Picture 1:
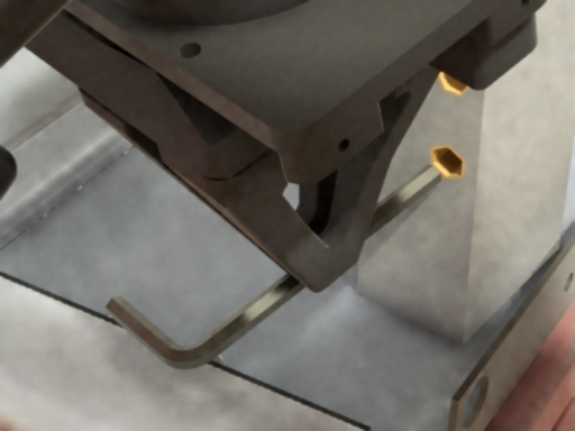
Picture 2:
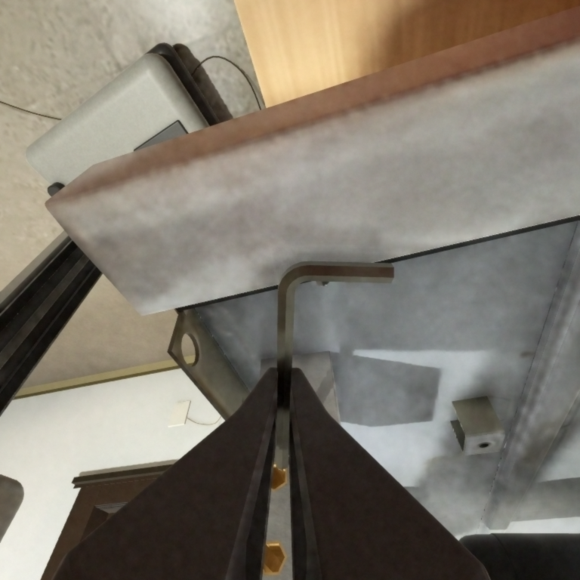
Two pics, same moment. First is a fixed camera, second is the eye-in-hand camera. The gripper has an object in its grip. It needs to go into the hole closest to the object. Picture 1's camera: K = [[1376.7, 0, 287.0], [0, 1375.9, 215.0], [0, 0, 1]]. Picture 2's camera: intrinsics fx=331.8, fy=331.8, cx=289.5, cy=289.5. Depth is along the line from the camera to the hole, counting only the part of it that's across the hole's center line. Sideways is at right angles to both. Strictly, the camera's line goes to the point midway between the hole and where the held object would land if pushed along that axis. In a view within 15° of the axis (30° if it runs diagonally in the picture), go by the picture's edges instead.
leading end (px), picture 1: (434,172)
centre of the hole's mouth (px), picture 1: (447,162)
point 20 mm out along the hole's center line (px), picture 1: (403,200)
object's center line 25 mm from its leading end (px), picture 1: (362,227)
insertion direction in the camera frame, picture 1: [0.61, -0.49, 0.63]
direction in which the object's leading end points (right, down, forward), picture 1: [0.75, -0.55, 0.38]
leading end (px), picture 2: (282,463)
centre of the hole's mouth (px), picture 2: (274,476)
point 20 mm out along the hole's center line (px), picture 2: (262,453)
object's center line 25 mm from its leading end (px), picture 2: (284,418)
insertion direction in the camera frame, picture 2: [0.17, 0.75, 0.63]
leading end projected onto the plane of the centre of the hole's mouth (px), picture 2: (282,464)
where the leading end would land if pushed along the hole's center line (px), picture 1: (436,171)

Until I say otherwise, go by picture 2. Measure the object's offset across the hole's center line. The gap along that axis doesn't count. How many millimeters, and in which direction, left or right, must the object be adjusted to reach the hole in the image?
5 mm, left

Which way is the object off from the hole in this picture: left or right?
right

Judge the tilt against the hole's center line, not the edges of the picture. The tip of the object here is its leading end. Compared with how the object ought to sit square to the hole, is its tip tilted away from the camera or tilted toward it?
Toward it

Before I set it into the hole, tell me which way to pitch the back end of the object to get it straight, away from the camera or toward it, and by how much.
Toward the camera by 5°

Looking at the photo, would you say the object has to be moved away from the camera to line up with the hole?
No

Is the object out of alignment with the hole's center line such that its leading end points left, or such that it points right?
left

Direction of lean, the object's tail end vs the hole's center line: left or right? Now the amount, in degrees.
16° right
